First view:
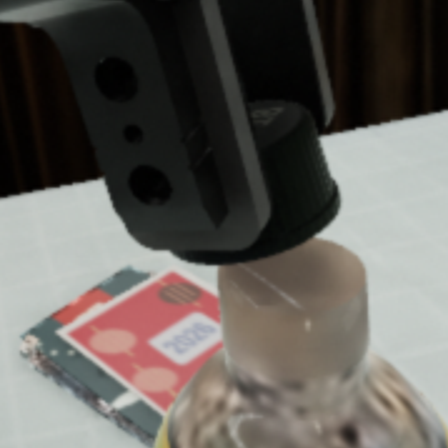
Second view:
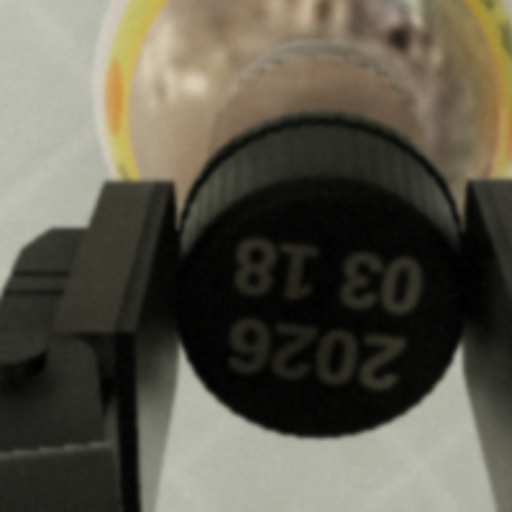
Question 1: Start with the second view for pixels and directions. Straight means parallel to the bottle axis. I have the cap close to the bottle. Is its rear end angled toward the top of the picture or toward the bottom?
Bottom
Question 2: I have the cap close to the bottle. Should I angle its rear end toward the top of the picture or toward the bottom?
Top
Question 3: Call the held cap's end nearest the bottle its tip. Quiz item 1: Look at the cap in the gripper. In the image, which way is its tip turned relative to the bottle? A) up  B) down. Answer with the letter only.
A
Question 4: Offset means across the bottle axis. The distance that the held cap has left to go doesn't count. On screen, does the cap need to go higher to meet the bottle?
Yes
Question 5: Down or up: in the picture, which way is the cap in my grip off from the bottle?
down
